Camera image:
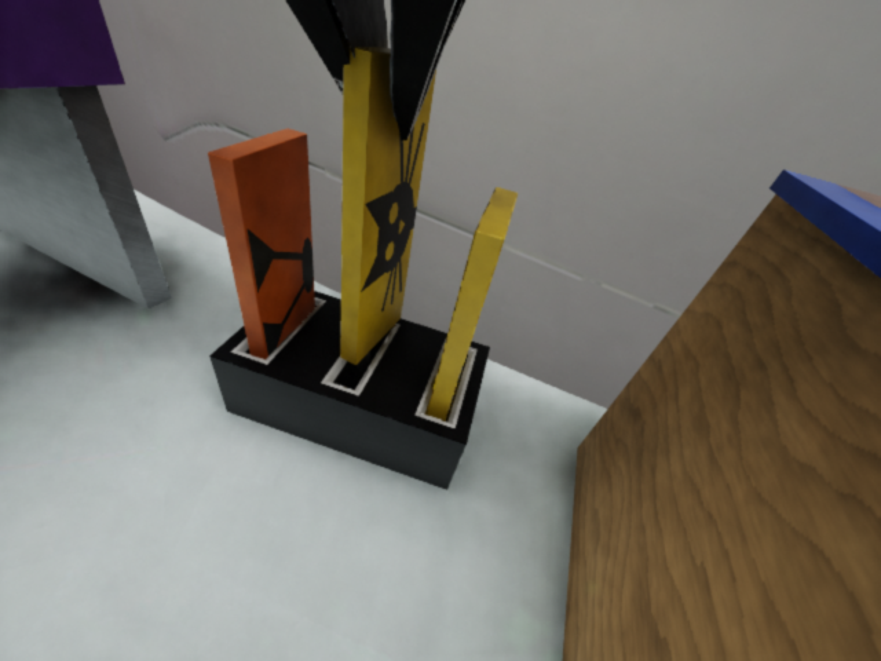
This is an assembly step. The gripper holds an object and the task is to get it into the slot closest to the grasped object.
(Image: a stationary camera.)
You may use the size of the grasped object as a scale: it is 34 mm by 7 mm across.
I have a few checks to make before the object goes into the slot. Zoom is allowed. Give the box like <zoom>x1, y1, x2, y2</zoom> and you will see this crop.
<zoom>120, 20, 600, 500</zoom>
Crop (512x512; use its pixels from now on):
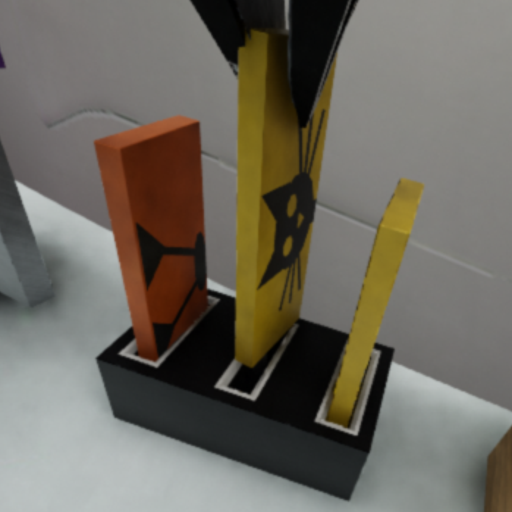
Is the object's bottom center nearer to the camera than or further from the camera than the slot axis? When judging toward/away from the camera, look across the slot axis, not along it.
further
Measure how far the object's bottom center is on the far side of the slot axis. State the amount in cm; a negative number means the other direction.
+0.76
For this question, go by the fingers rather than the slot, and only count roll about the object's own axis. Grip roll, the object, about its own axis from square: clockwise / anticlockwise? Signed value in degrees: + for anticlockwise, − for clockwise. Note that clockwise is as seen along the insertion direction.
-13
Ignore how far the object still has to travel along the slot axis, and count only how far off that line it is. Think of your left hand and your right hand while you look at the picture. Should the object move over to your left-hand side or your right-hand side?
It should move over to the left-hand side.
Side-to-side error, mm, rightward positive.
2.7 mm
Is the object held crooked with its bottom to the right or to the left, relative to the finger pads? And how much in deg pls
0 deg
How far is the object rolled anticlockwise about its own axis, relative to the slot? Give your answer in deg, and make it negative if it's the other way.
-9
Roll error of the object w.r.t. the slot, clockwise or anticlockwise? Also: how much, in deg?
clockwise, 9 deg
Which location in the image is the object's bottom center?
(269, 337)
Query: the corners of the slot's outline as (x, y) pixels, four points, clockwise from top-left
(268, 318), (293, 326), (252, 395), (222, 384)
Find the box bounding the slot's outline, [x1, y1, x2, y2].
[222, 318, 293, 395]
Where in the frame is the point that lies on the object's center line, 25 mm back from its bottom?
(274, 281)
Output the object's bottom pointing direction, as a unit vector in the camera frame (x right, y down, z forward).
[-0.18, 0.76, 0.63]
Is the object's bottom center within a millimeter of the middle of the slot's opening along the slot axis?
yes
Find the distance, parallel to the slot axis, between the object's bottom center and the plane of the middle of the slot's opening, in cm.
0.06 cm
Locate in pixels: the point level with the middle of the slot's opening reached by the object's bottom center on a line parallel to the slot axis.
(269, 338)
